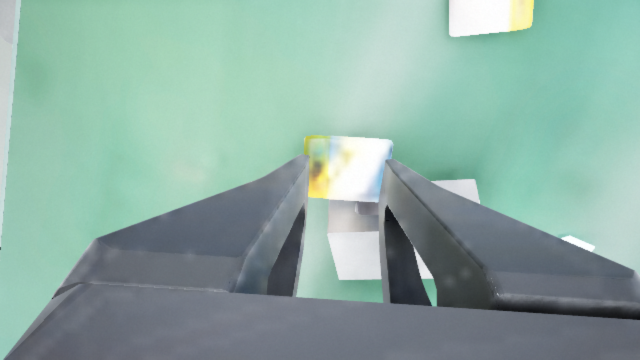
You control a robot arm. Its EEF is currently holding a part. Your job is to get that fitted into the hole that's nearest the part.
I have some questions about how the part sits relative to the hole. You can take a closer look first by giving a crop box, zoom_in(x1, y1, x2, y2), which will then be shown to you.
zoom_in(230, 10, 550, 330)
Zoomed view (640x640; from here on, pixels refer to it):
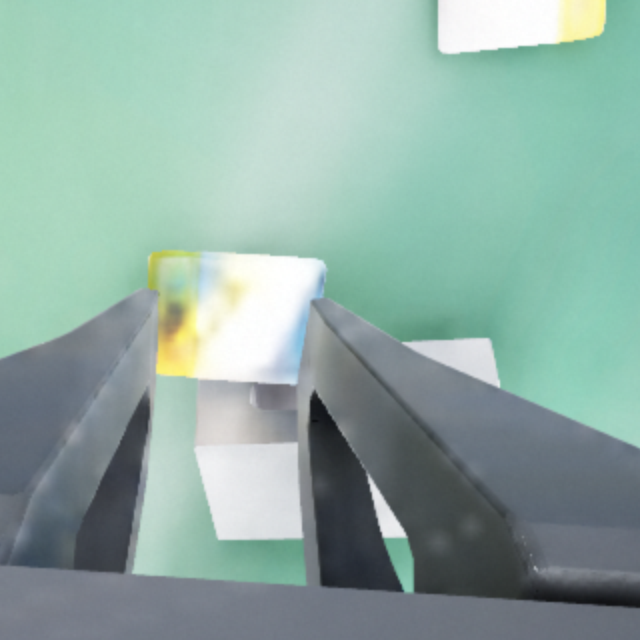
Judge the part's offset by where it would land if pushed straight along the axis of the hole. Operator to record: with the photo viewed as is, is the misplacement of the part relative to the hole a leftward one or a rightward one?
Leftward
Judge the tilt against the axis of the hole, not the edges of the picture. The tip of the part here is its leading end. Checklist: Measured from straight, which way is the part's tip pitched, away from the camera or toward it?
The tip is pitched 11° toward the camera.
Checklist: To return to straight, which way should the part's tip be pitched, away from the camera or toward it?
The tip should be pitched 11° away from the camera.
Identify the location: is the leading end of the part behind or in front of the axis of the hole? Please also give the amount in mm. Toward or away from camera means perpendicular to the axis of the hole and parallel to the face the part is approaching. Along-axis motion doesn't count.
2 mm behind
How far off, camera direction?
2 mm too far from the camera.
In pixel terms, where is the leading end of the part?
x=226, y=376
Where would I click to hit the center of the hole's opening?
x=335, y=392
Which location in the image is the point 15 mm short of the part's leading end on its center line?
x=233, y=297
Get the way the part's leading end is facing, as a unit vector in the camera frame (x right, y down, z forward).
[-0.03, 0.75, 0.66]
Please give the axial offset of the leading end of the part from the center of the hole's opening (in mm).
4
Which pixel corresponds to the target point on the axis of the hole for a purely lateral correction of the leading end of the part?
x=335, y=376
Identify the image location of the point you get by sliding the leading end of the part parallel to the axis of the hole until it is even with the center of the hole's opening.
x=229, y=392
